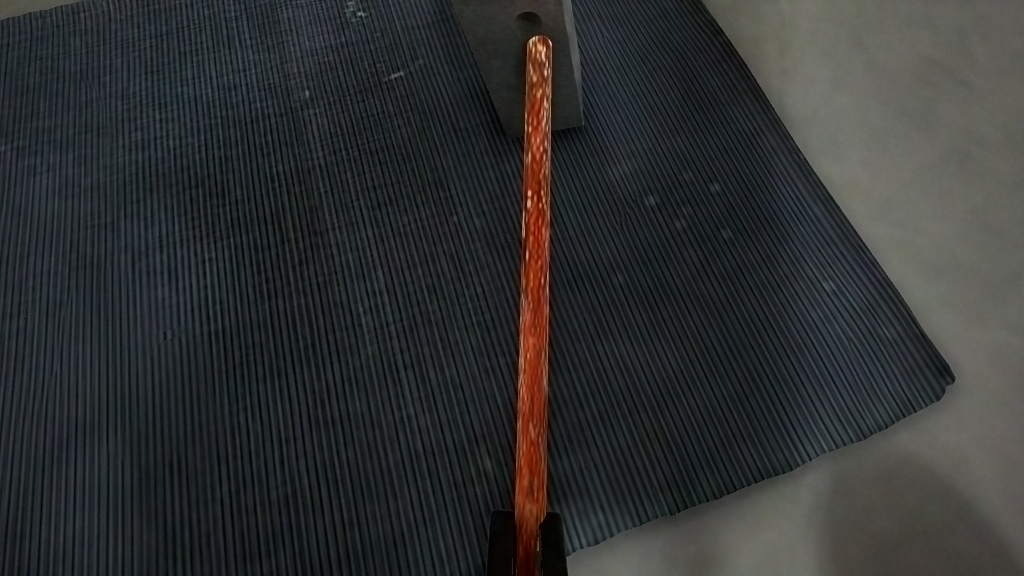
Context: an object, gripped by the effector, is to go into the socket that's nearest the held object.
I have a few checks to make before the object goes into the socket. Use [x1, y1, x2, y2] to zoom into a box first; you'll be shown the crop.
[460, 0, 600, 140]
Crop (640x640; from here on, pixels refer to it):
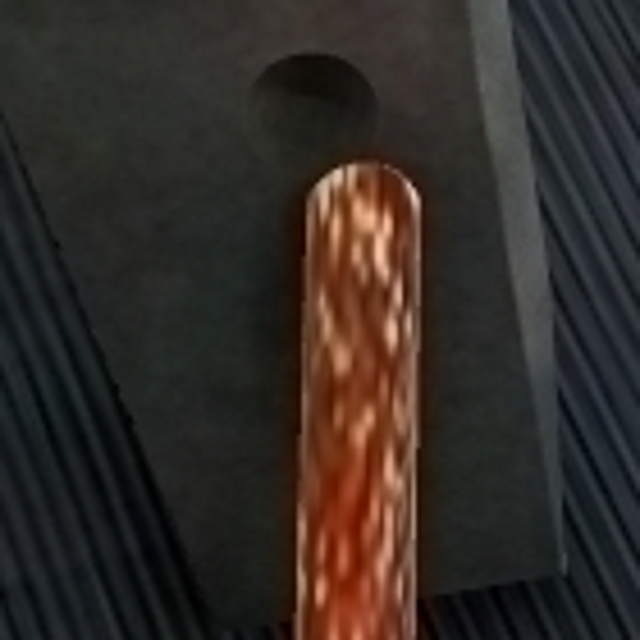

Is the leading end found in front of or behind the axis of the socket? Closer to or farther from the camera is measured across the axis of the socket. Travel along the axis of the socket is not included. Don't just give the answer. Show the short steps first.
Leading end at (363,203), socket at (310,116)
Gap along the axis ≈ 7.0 mm
Pushed straight in, it lands at (362,136)
Its miss has a component of 21.3 px away from the viewer
Scale that way ≈ 11.65 px/mm
Offset = 21.3 / 11.65 = 1.8 mm
Final answer: behind

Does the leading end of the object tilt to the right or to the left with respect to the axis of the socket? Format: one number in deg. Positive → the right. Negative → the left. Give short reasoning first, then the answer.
Leading end at (363,203)
20 mm back along its center line: (358,434)
If it were straight, that would be at (364,407)
The difference has a component of 5.8 px to the left
At about 13.58 px/mm, that's 5.8 / 13.58 = 0.4 mm
Its tail end leans asin(0.4 / 20) = 1° that way, so its leading end points to the right
Final answer: +1

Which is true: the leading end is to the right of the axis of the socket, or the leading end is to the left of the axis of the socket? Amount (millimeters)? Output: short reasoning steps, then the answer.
Leading end at (363,203), socket at (310,116)
Gap along the axis ≈ 7.0 mm
Pushed straight in, it lands at (362,136)
Its miss has a component of 52.2 px to the right
Scale that way ≈ 12.94 px/mm
Offset = 52.2 / 12.94 = 4.0 mm
Final answer: right, 4.0 mm

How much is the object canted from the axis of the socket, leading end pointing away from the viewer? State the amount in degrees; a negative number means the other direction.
-8

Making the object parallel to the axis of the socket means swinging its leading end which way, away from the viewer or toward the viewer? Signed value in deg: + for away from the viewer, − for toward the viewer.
+8

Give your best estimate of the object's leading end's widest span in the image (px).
112 px

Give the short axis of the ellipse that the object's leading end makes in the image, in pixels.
84 px

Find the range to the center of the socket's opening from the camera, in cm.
18.0 cm

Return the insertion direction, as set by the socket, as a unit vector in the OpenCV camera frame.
[0.02, -0.94, 0.34]

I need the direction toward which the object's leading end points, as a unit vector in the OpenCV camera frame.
[0.03, -0.98, 0.21]
